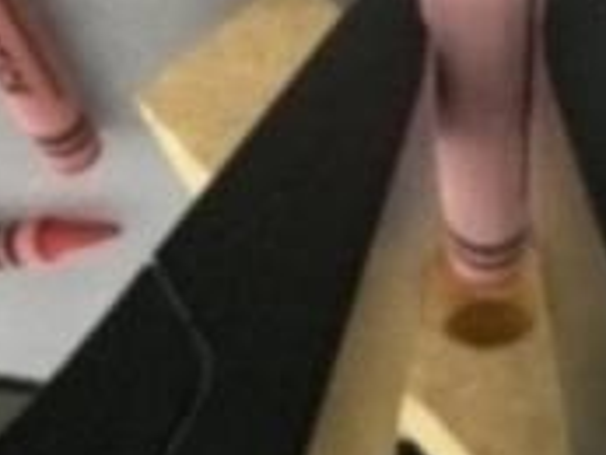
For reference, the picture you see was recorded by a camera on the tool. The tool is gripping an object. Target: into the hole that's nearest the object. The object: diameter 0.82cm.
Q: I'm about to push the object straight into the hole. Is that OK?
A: No. Move the object 3.0 mm closer to the camera. Then push it straight in.
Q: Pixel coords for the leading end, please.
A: x=488, y=253
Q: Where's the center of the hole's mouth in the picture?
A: x=486, y=286
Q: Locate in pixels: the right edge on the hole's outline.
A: x=549, y=282
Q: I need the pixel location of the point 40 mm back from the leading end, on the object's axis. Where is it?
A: x=484, y=71
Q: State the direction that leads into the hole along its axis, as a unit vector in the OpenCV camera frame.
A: [0.03, 0.52, 0.85]
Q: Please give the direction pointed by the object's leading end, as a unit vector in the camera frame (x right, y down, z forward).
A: [0.02, 0.53, 0.85]
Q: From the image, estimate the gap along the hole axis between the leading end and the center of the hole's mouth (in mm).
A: 1.2 mm
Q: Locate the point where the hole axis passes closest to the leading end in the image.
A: x=485, y=282
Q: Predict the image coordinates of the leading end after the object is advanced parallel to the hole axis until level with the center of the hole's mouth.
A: x=489, y=257
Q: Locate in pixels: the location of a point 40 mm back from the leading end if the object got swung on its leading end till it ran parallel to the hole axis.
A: x=477, y=77
